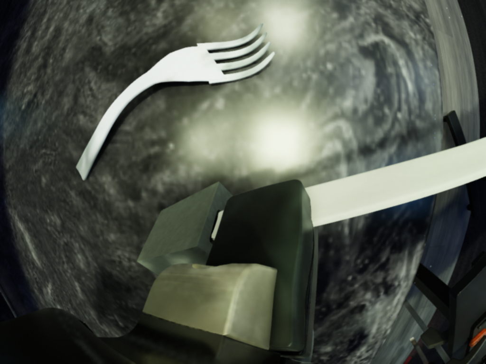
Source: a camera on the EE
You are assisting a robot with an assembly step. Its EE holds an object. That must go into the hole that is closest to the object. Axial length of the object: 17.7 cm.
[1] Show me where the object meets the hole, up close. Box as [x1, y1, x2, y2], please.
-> [110, 100, 360, 350]
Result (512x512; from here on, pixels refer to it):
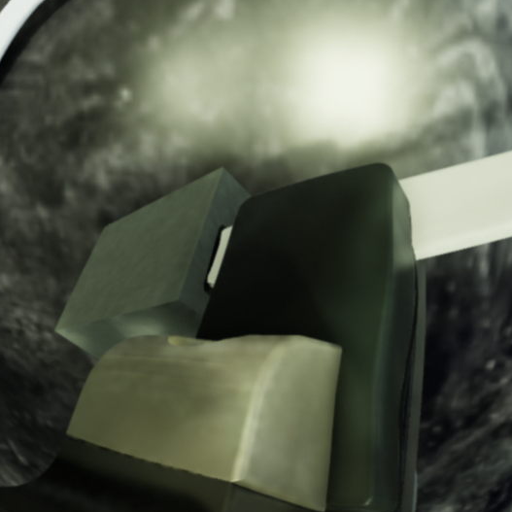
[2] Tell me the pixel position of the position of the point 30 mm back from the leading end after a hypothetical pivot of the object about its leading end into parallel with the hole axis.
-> (412, 189)
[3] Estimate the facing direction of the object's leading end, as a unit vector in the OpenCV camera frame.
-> [-0.85, 0.25, 0.46]
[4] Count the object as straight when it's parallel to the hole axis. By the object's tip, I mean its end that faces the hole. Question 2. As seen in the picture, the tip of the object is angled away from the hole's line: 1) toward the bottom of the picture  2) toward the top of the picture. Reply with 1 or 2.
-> 2
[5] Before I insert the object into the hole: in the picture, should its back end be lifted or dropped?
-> Lifted
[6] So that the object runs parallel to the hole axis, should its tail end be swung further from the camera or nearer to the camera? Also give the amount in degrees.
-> Nearer, 3 degrees
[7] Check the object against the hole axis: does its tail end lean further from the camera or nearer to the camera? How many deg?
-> Further, 3 degrees
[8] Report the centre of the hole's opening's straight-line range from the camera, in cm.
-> 7.5 cm
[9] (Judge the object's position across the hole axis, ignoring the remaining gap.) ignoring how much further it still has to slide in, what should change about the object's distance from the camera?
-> make it farther
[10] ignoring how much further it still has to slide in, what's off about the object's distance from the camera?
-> it's too close
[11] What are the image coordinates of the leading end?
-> (220, 259)
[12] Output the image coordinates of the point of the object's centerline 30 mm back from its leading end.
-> (424, 218)
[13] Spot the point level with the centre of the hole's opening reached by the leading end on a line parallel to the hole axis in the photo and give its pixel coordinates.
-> (195, 268)
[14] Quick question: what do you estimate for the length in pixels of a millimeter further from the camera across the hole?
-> 3.9
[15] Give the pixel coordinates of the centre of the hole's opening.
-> (221, 261)
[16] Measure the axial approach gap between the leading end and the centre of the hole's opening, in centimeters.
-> 0.54 cm
